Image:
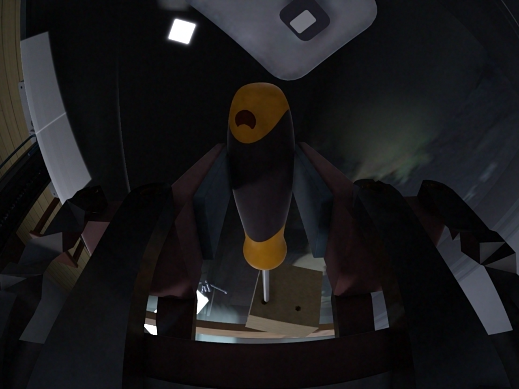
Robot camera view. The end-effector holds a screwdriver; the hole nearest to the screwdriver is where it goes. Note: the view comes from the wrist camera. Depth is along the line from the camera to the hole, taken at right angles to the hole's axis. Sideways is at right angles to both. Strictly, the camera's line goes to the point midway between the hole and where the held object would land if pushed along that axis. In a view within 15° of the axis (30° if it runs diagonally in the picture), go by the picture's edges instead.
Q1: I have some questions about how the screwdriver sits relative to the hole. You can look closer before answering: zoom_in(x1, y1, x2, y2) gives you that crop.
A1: zoom_in(200, 240, 300, 340)
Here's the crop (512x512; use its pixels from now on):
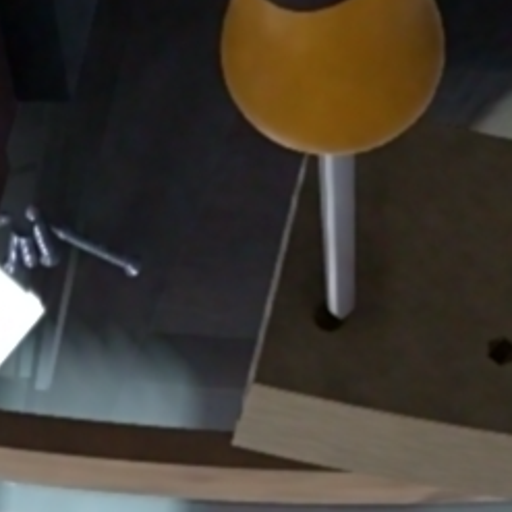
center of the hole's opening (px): (329, 316)
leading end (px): (341, 314)
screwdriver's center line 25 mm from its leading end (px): (340, 264)
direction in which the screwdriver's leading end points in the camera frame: [0.03, 0.75, 0.66]
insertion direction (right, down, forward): [-0.13, 0.73, 0.68]
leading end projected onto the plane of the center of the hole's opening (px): (340, 317)
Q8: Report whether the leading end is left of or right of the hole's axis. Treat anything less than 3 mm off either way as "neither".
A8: neither
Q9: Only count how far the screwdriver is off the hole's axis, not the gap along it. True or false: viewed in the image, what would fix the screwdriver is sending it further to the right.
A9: False
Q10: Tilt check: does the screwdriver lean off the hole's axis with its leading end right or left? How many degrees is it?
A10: 9.3 degrees right
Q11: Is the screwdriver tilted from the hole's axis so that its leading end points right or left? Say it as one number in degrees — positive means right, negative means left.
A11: 9.3
